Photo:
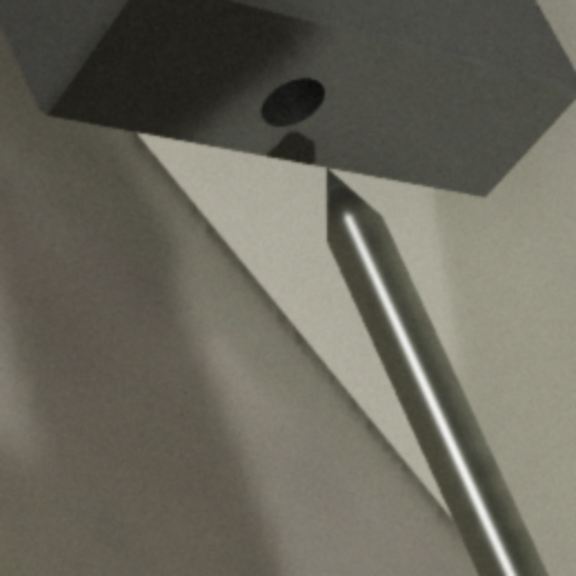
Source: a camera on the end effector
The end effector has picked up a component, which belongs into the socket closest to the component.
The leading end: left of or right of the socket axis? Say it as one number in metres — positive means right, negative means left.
0.0001
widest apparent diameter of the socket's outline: 68 px
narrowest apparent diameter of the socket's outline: 41 px
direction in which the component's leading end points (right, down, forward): [-0.41, -0.89, 0.22]
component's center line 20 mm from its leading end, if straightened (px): x=415, y=342
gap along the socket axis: 0.0075 m
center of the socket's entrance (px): x=293, y=102

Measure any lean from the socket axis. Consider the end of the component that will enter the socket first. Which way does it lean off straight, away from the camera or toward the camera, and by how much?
Toward the camera, 4.6°

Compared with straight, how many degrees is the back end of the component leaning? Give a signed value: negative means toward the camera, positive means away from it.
+4.6°
